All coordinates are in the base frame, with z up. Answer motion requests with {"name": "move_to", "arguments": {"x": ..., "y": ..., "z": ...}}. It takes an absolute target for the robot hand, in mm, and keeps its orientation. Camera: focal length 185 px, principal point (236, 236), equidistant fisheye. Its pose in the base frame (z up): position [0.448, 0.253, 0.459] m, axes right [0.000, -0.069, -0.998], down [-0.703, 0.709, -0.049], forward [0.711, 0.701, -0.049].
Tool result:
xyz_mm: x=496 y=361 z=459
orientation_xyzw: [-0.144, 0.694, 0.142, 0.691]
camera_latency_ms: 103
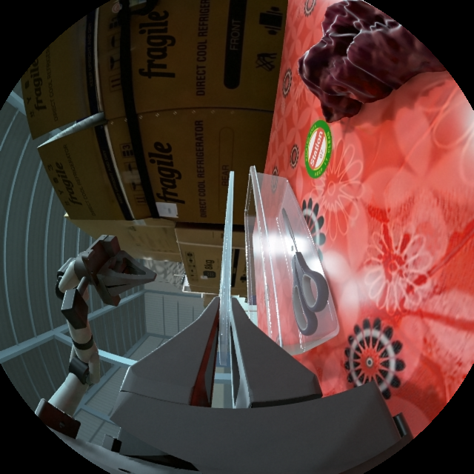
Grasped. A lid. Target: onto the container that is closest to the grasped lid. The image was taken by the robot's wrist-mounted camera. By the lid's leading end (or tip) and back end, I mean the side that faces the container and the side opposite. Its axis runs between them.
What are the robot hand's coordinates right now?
x=496 y=361 z=459
